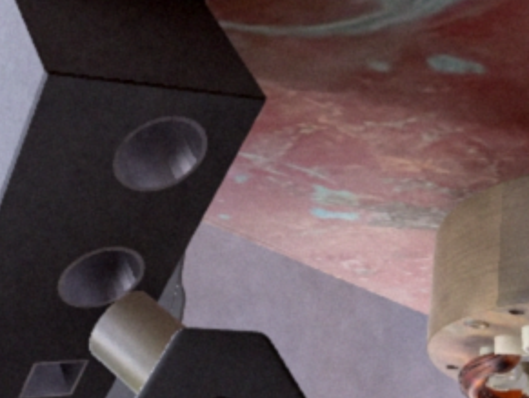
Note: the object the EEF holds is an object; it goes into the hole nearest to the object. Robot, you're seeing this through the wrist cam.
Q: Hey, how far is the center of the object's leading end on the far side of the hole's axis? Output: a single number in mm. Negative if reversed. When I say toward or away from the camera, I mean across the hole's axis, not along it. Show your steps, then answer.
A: Leading end at (118, 322), hole at (101, 278)
Gap along the axis ≈ 11.6 mm
Pushed straight in, it lands at (98, 271)
Its miss has a component of 7.4 px toward the camera
Scale that way ≈ 3.51 px/mm
Offset = 7.4 / 3.51 = 2.1 mm
So: -2.1
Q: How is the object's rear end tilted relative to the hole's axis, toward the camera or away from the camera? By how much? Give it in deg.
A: Away, 6°
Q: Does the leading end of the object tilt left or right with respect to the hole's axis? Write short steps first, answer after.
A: Leading end at (118, 322)
10 mm back along its center line: (161, 359)
If it were straight, that would be at (137, 371)
The difference has a component of 25.9 px right
At about 6.32 px/mm, that's 25.9 / 6.32 = 4.1 mm
Its rear end leans asin(4.1 / 10) = 24° that way, so its leading end points left
So: Left
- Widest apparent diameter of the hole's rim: 81 px
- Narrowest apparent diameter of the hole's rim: 48 px
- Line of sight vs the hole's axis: 53°
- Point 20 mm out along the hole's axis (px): (138, 369)
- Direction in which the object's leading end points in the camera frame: [-0.73, -0.53, 0.42]
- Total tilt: 25°
